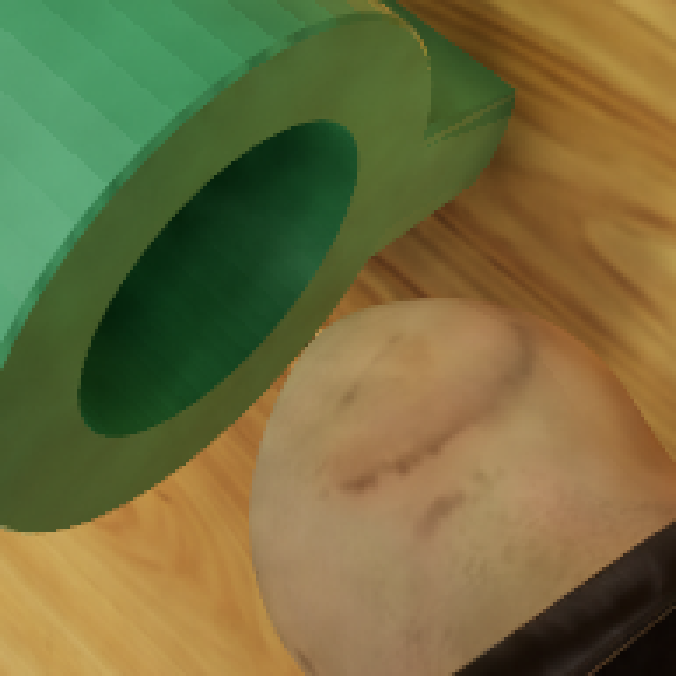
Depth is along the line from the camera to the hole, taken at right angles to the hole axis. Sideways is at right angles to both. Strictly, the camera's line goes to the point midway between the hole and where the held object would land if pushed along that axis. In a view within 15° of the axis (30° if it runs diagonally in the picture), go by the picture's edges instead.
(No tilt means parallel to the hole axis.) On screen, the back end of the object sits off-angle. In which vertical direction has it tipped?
Down

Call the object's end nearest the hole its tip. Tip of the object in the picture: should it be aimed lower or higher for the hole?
lower

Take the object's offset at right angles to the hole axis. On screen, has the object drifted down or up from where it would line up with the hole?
Up

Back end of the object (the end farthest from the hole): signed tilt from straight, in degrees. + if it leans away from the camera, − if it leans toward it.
-9.8°

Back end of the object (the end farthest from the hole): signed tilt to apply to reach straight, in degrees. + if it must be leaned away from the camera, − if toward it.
9.8°
